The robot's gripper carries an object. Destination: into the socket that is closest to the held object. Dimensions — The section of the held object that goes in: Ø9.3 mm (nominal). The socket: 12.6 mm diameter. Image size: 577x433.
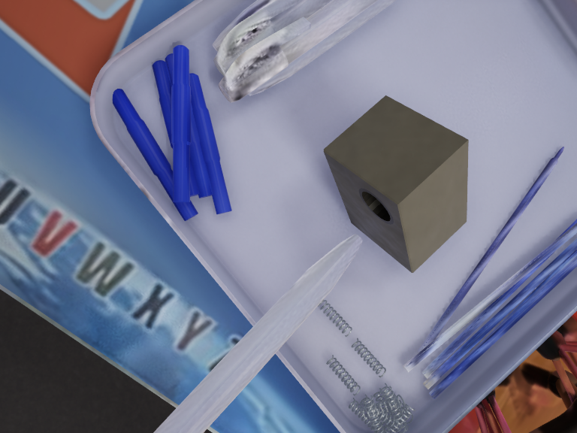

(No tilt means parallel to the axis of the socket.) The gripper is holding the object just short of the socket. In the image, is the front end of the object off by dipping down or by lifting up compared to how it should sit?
up
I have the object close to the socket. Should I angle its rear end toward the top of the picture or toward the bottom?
Top
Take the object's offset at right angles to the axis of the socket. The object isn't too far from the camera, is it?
No, it isn't.
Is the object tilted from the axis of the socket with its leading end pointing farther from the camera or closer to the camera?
Farther
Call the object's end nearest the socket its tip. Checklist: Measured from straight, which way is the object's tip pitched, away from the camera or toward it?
The tip is pitched 5° away from the camera.
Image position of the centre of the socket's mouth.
[375, 206]
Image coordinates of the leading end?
[358, 237]
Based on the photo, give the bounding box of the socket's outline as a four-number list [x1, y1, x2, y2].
[362, 191, 390, 221]
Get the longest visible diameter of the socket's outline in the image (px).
39
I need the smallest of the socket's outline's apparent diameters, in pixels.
12
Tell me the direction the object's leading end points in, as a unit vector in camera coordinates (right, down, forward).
[0.69, -0.69, 0.23]
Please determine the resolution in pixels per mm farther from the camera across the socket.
0.9
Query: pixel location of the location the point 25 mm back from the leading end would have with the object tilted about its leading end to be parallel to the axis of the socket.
[298, 292]
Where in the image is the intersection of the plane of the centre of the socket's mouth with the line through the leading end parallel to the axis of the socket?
[385, 212]
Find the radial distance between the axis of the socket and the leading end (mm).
4.9
